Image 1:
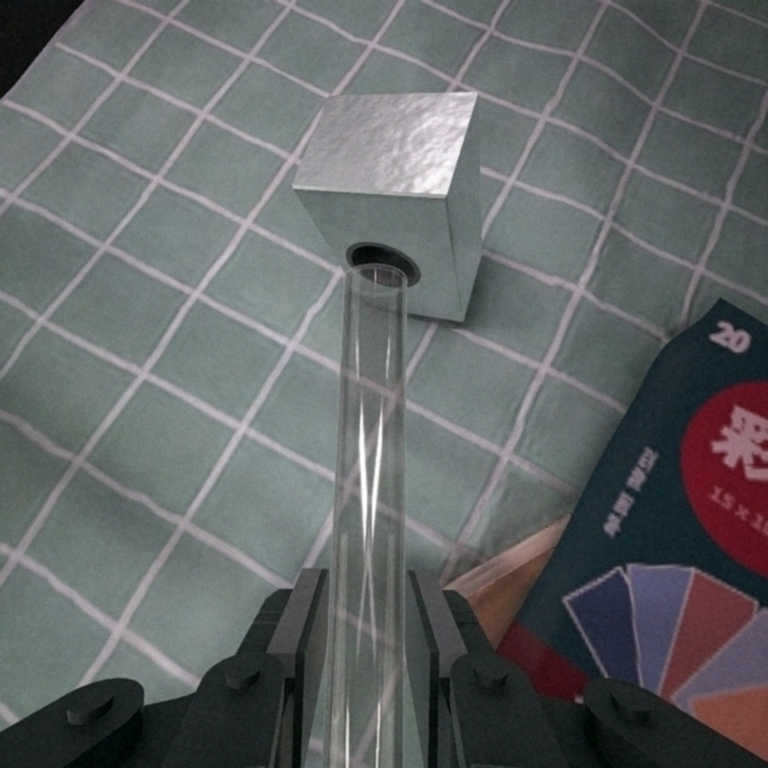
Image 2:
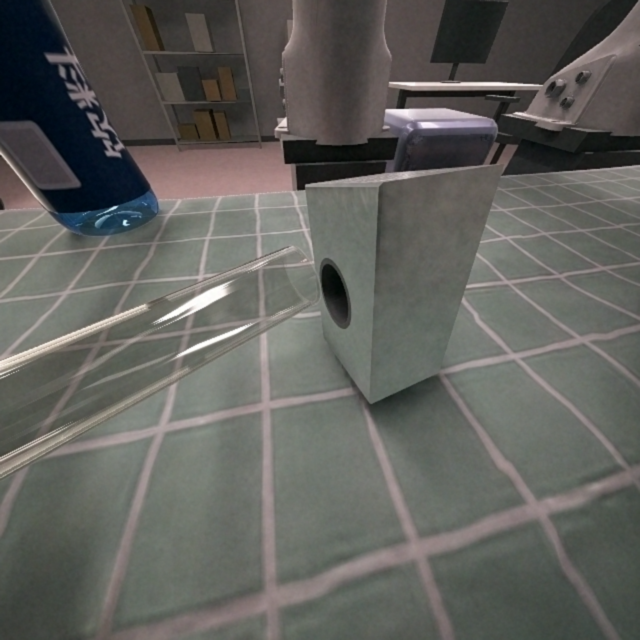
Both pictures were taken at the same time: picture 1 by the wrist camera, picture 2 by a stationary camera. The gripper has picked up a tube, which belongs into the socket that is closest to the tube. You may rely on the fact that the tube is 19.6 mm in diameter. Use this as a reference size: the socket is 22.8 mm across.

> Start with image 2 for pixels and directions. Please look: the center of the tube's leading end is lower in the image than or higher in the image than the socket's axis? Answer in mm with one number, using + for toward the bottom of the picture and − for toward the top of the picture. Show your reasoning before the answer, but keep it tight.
Leading end at (302, 276), socket at (333, 294)
Gap along the axis ≈ 11.8 mm
Pushed straight in, it lands at (336, 267)
Its miss has a component of 25.6 px toward the top of the picture
Scale that way ≈ 2.92 px/mm
Offset = 25.6 / 2.92 = 8.8 mm
So: -8.8
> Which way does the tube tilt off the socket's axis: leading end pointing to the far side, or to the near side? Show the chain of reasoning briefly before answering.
If it were straight, the tube would be seen about 76° from end-on
It's seen about 64° from end-on
Its rear end leans 76 - 64 = 12° to the near side, so its leading end points to the far side
So: far side
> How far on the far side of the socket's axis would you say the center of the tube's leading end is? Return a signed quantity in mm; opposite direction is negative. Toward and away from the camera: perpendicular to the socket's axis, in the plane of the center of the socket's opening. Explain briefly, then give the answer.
Image 2: leading end at (302, 276), socket at (333, 294)
Image 1: leading end at (375, 279), socket at (383, 266)
Let g be the gap along the axis, d the offset away from image 2's camera, and s the offset downward in image 2
s ≈ -8.8 mm
In image 2 it looks 7.6 mm out along the axis: 0.94 g + 0.35 d + 0.02 s = 7.6
In image 1 it looks -1.0 mm across the axis (right is positive): -0.62 d + 0.78 s = -1.0
Solving: g = 11.8 mm, d = -9.5 mm
So: -9.5
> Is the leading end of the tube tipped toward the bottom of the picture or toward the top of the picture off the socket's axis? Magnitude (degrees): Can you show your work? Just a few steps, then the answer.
Leading end at (302, 276)
50 mm back along its center line: (110, 368)
If it were straight, that would be at (112, 325)
The difference has a component of 41.2 px toward the bottom of the picture
At about 4.45 px/mm, that's 41.2 / 4.45 = 9.3 mm
Its rear end leans asin(9.3 / 50) = 11° that way, so its leading end points toward the top of the picture
So: 11 deg up
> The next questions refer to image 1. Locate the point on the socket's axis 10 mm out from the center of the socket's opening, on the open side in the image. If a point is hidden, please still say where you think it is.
(374, 292)
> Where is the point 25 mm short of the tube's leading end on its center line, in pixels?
(373, 358)
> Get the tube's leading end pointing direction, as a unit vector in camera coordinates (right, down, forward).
[0.02, -0.97, 0.22]
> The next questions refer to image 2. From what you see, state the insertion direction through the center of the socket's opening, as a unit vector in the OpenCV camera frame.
[0.92, -0.30, 0.26]
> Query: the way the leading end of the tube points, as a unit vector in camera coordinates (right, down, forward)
[0.78, -0.48, 0.41]
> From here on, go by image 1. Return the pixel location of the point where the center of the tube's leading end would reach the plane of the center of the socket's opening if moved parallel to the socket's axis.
(386, 246)
